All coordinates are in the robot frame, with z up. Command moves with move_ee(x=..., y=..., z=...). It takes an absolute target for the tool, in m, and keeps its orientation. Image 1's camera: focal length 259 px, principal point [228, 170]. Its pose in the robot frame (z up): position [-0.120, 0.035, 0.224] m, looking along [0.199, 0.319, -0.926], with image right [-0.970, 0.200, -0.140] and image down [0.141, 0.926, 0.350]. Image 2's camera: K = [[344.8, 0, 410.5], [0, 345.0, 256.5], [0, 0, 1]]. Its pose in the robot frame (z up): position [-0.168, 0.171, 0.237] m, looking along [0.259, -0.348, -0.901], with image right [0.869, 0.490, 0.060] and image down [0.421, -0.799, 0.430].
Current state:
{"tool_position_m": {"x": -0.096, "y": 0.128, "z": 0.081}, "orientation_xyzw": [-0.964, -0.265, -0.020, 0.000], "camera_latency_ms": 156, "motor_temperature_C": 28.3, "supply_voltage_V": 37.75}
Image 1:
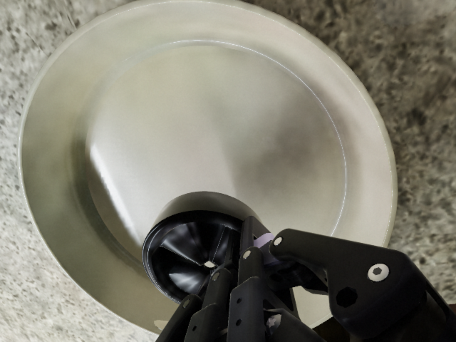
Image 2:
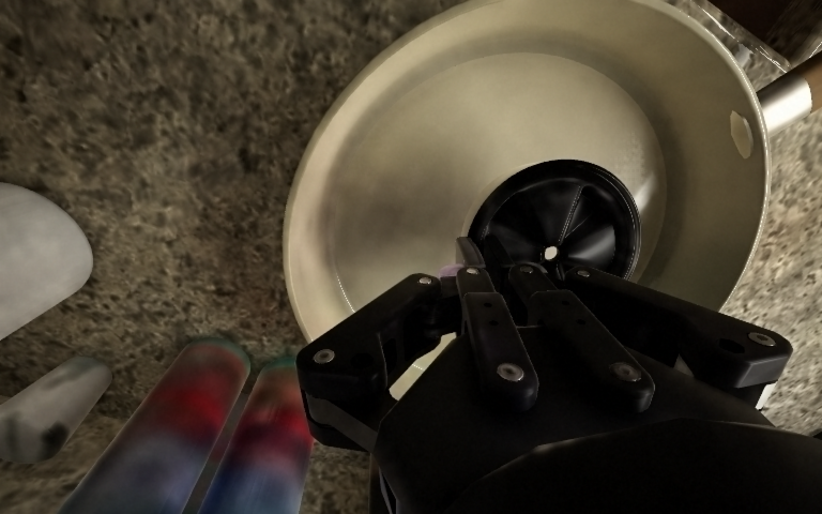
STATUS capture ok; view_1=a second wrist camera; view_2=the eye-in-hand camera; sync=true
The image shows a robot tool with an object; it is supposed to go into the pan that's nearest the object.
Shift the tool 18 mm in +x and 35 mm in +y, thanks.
move_ee(x=-0.078, y=0.163, z=0.081)

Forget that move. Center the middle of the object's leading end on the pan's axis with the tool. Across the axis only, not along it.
move_ee(x=-0.085, y=0.107, z=0.081)
